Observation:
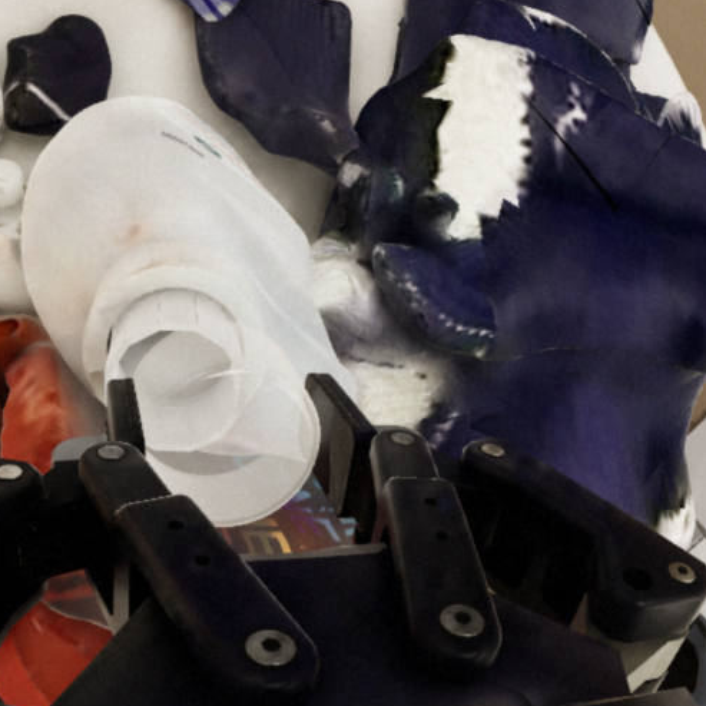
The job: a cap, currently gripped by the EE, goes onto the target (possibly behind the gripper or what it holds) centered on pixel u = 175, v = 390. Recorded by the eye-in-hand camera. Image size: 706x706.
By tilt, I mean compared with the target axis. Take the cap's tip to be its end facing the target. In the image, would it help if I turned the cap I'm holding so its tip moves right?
Yes
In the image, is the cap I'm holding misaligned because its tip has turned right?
No
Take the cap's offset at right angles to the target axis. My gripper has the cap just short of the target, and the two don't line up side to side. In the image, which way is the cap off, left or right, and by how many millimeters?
Right, 9.9 mm
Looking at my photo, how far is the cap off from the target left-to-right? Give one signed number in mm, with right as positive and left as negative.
+9.9 mm
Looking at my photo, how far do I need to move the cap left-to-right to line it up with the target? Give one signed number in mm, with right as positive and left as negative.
-9.9 mm
